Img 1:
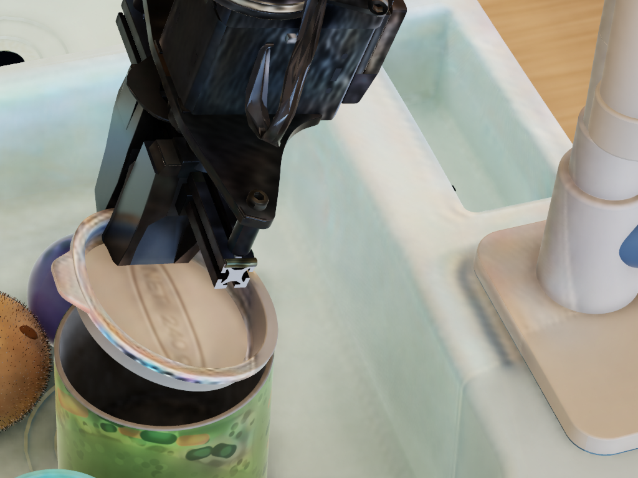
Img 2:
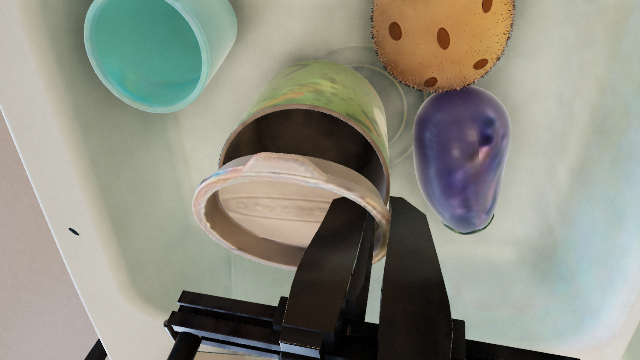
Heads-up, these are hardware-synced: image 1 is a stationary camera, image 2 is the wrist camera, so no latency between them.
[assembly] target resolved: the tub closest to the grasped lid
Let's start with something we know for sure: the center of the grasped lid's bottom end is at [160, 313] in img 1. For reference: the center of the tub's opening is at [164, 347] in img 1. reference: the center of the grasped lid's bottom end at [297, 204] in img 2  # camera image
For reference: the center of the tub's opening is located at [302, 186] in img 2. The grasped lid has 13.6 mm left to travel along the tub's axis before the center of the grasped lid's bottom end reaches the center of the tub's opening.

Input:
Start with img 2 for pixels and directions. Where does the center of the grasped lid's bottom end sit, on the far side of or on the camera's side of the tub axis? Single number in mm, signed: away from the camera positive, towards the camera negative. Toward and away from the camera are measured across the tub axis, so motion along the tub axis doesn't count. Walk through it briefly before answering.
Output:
Img 2: leading end at [297, 204], tub at [302, 186]
Img 1: leading end at [160, 313], tub at [164, 347]
Let g be the gap along the axis, d the offset away from img 2's camera, and s the offset to the right in img 2
s ≈ 0.2 mm
In img 2 it looks 6.2 mm out along the axis: 0.54 g + 0.84 d = 6.2
In img 1 it looks 9.2 mm out along the axis: 0.67 g + 0.02 d + 0.74 s = 9.2
Solving: g = 13.6 mm, d = -1.3 mm
Answer: -1.3
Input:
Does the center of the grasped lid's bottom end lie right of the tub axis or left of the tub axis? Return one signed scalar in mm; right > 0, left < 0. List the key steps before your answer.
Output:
Leading end at [297, 204], tub at [302, 186]
Gap along the axis ≈ 13.6 mm
Pushed straight in, it lands at [303, 183]
Its miss has a component of 0.6 px right
Scale that way ≈ 2.79 px/mm
Offset = 0.6 / 2.79 = 0.2 mm
Answer: +0.2
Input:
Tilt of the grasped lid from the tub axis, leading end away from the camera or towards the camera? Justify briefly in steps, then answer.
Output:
Leading end at [297, 204]
10 mm back along its center line: [292, 231]
If it were straight, that would be at [292, 222]
The difference has a component of 10.2 px away from the camera
At about 2.53 px/mm, that's 10.2 / 2.53 = 4.0 mm
Its rear end leans asin(4.0 / 10) = 24° that way, so its leading end points towards the camera
Answer: Towards
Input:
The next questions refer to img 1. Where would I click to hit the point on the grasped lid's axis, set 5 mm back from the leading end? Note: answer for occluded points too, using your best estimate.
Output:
[167, 301]
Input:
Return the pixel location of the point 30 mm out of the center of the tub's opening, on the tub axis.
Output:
[165, 273]
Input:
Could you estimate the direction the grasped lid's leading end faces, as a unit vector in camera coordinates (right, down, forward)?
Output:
[-0.45, 0.69, 0.57]
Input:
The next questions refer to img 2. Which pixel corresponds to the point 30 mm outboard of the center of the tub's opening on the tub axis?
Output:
[287, 238]
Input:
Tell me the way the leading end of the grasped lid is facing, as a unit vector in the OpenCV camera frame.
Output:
[0.15, -0.81, 0.57]
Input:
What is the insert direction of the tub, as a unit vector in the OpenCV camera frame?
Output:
[0.12, -0.50, 0.86]
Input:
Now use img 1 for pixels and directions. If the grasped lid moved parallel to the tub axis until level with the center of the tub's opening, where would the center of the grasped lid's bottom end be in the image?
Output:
[159, 346]
